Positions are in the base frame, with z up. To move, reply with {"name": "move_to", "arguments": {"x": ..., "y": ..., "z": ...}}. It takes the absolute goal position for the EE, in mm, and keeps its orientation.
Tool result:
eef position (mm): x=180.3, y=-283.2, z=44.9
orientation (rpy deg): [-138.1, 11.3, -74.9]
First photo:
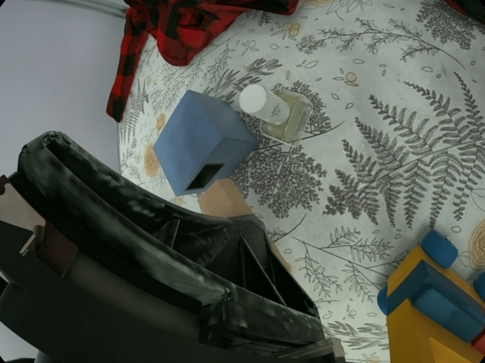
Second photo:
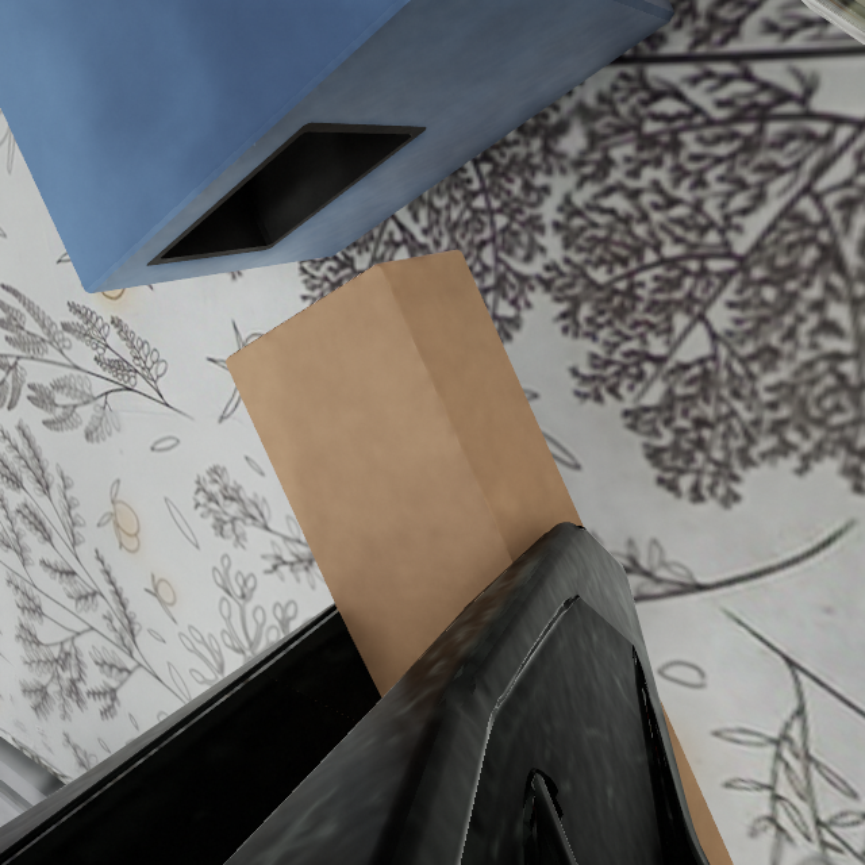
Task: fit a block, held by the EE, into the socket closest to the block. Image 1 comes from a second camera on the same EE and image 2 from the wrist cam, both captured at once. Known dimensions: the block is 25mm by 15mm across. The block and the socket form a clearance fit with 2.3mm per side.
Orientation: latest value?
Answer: [-138.1, 11.3, -74.9]

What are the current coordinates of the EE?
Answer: x=180.3, y=-283.2, z=44.9
